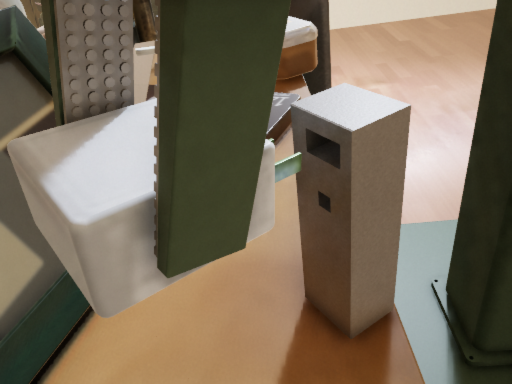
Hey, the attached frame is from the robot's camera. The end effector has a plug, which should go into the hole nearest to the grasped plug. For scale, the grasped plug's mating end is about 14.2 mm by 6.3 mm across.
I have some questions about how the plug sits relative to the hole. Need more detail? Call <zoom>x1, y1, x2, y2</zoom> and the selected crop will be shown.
<zoom>250, 90, 360, 200</zoom>
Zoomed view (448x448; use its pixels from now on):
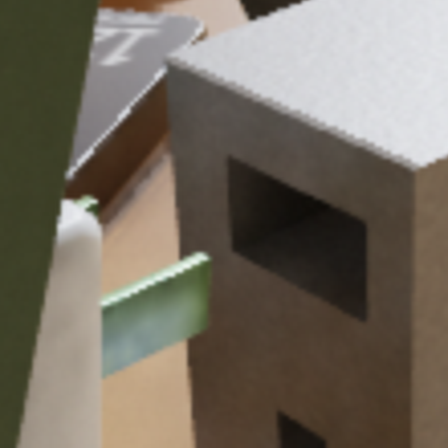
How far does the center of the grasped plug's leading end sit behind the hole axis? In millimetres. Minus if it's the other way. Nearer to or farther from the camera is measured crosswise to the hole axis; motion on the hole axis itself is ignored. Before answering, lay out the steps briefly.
Leading end at x=148, y=260, hole at x=295, y=237
Gap along the axis ≈ 12.5 mm
Pushed straight in, it lands at x=269, y=206
Its miss has a component of 10.8 px away from the viewer
Scale that way ≈ 6.96 px/mm
Offset = 10.8 / 6.96 = 1.6 mm
Answer: 1.6
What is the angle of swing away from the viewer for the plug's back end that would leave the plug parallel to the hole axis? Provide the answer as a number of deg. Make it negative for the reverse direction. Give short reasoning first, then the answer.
If it were straight, the plug would be seen about 60° from end-on
It's seen about 53° from end-on
Its back end leans 60 - 53 = 7° toward the viewer, so its leading end points away from the viewer
Answer: 7
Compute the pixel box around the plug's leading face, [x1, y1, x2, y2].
[88, 194, 213, 329]
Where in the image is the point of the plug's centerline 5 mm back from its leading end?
x=100, y=281
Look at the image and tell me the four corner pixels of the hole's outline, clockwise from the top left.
x=225, y=154, x=367, y=222, x=368, y=325, x=231, y=250
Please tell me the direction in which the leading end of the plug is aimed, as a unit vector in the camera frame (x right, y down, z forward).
[0.77, -0.37, 0.52]
